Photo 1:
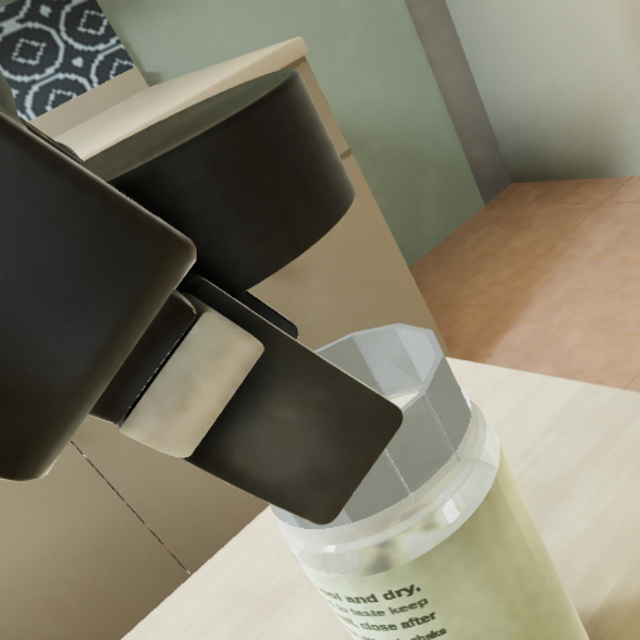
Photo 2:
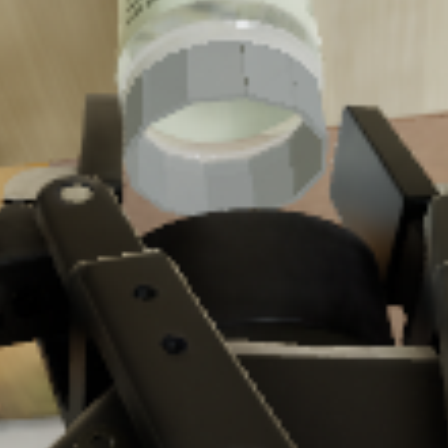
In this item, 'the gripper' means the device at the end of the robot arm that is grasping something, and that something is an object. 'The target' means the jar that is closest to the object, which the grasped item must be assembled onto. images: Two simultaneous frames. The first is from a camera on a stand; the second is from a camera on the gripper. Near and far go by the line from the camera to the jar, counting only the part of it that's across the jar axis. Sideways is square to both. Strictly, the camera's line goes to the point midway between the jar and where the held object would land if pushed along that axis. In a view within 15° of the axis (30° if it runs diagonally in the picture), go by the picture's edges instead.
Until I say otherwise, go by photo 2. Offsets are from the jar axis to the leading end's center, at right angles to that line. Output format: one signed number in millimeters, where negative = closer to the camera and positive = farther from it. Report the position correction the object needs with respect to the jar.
5.3
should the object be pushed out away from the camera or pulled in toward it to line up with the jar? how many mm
pushed out away from the camera, 5.3 mm
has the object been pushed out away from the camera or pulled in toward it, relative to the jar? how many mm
pulled in toward the camera, 5.3 mm
